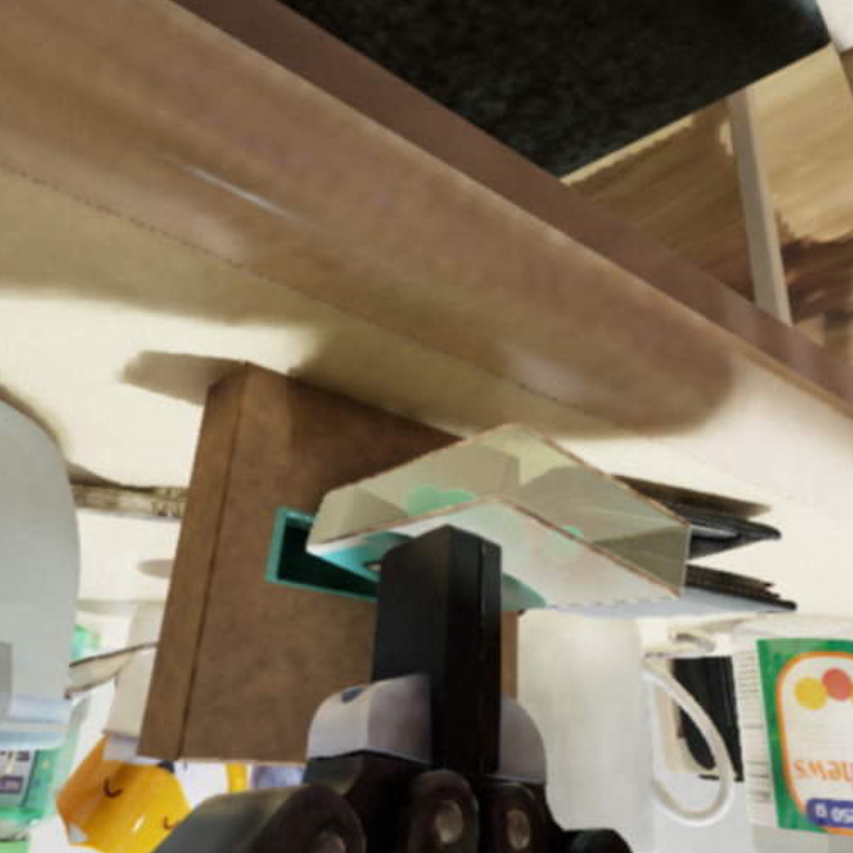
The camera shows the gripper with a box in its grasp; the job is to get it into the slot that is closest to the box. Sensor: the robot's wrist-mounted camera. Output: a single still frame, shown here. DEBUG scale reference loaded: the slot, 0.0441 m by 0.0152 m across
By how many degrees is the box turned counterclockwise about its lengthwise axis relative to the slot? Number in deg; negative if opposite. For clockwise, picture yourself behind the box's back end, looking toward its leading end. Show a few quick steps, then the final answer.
Across its leading end, its midline runs from (381, 584) to (398, 526)
Matched to the slot, that would run from (387, 586) to (393, 525)
So it's rolled about 12° clockwise
Answer: -12

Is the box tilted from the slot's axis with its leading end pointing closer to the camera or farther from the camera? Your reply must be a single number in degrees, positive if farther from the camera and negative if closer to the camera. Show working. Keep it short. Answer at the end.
Leading end at (390, 555)
50 mm back along its center line: (527, 525)
If it were straight, that would be at (545, 519)
The difference has a component of 18.0 px closer to the camera
At about 3.6 px/mm, that's 18.0 / 3.6 = 5.0 mm
Its back end leans asin(5.0 / 50) = 6° that way, so its leading end points farther from the camera
Answer: 6

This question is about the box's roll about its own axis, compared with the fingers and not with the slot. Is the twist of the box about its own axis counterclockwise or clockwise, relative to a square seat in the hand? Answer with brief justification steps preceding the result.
Across its leading end, its midline runs from (381, 584) to (398, 526)
Square in the fingers, that would run from (384, 585) to (396, 525)
So it's rolled about 7° clockwise
Answer: Clockwise

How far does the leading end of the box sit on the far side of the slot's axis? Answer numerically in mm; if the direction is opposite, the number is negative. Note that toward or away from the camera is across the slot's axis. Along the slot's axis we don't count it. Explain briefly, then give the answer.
Leading end at (390, 555), slot at (362, 562)
Gap along the axis ≈ 5.4 mm
Pushed straight in, it lands at (377, 558)
Its miss has a component of 15.6 px farther from the camera
Scale that way ≈ 3.41 px/mm
Offset = 15.6 / 3.41 = 4.6 mm
Answer: 4.6

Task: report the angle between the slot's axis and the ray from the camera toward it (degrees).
35
